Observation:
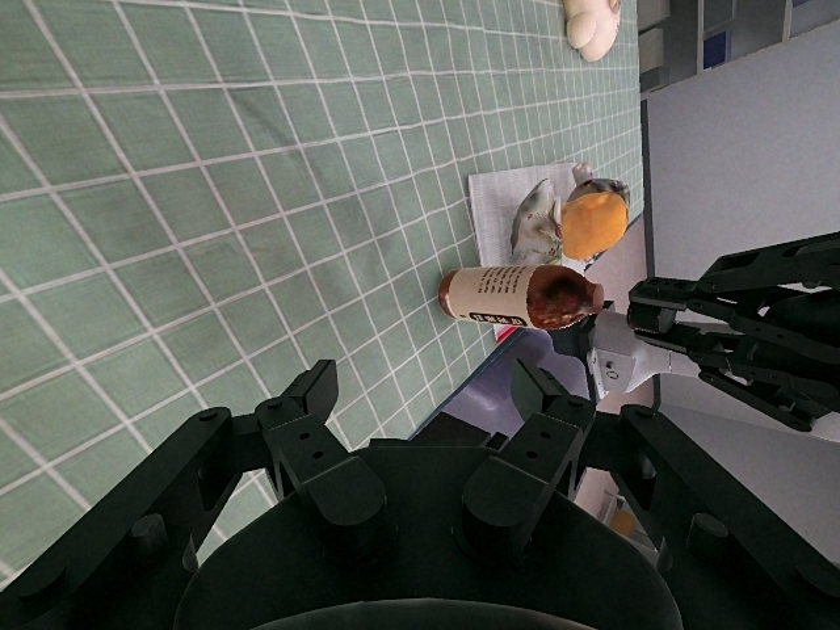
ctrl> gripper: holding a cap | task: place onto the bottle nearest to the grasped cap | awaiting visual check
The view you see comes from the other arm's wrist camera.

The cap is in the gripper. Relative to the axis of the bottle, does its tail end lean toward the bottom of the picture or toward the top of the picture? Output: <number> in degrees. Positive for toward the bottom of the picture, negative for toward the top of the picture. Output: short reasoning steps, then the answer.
Leading end at (638, 310)
20 mm back along its center line: (666, 315)
If it were straight, that would be at (669, 311)
The difference has a component of 3.5 px toward the bottom of the picture
At about 1.3 px/mm, that's 3.5 / 1.3 = 2.7 mm
Its tail end leans asin(2.7 / 20) = 8° that way, so its leading end points toward the top of the picture
Answer: 8
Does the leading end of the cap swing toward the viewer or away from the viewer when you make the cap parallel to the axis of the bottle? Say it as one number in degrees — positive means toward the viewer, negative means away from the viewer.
11
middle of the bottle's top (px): (598, 298)
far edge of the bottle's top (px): (604, 299)
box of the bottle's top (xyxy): [592, 283, 604, 313]
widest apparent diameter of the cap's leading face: 41 px
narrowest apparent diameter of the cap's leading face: 20 px
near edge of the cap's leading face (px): (627, 309)
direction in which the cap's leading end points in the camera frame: [-0.48, -0.21, 0.85]
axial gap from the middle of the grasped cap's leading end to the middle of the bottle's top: 27.2 mm
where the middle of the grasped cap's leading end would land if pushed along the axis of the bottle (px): (601, 308)
